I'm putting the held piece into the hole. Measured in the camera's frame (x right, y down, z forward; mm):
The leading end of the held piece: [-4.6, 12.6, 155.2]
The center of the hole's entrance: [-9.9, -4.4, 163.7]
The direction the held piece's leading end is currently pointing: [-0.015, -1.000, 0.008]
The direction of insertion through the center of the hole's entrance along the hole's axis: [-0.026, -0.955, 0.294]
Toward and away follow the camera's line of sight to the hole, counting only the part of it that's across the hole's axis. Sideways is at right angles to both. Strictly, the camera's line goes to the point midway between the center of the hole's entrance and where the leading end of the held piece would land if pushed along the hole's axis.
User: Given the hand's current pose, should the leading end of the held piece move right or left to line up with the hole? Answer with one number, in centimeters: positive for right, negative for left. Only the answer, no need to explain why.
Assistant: -0.47
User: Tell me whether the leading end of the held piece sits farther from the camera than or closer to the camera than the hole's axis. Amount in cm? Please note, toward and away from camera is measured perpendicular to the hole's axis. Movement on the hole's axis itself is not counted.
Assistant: 0.33 cm closer
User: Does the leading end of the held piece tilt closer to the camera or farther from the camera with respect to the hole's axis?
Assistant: Closer
